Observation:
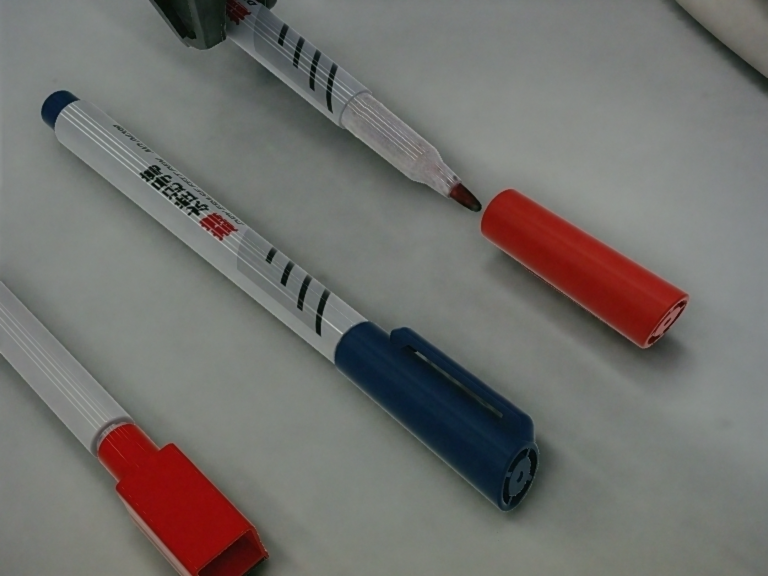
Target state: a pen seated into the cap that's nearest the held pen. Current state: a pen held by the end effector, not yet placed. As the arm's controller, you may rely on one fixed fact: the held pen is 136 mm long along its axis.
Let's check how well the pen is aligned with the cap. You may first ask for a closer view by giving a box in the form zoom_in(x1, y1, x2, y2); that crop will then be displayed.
zoom_in(370, 130, 570, 330)
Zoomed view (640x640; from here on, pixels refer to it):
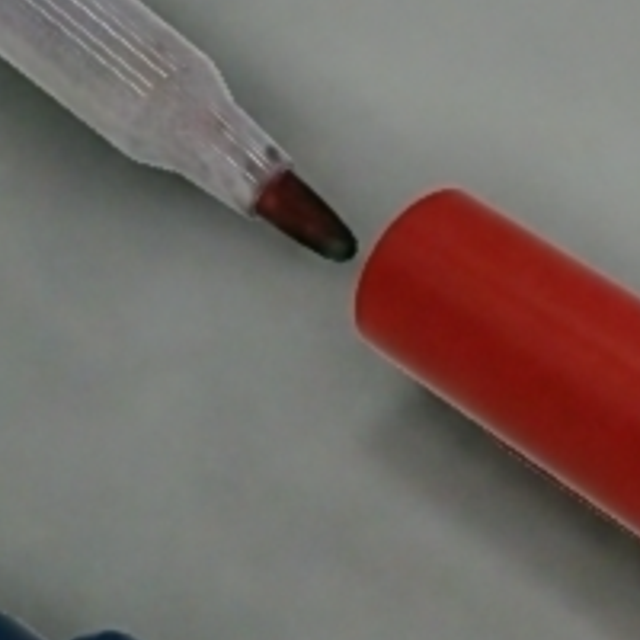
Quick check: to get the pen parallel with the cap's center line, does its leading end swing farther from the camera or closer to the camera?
Closer
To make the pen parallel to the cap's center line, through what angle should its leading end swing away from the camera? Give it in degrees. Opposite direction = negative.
-11
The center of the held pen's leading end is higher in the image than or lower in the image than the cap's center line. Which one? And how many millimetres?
Lower, 1.5 mm
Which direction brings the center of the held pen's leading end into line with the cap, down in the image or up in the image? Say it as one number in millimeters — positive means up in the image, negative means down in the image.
1.5
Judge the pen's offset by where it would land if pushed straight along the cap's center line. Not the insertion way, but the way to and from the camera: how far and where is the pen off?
8.3 mm too far from the camera
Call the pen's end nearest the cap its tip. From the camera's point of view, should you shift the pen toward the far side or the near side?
The near side
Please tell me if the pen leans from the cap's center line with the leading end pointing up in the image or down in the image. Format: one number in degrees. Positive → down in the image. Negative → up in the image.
5
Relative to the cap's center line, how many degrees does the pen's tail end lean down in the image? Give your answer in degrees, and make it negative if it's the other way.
-5
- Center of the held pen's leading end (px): (353, 255)
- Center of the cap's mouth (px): (414, 266)
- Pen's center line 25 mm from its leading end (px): (74, 31)
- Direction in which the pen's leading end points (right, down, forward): [0.70, 0.61, -0.37]
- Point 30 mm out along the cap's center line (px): (78, 49)
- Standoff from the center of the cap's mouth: 9.3 mm
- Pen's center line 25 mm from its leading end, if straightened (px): (85, 81)
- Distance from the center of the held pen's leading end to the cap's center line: 8.5 mm
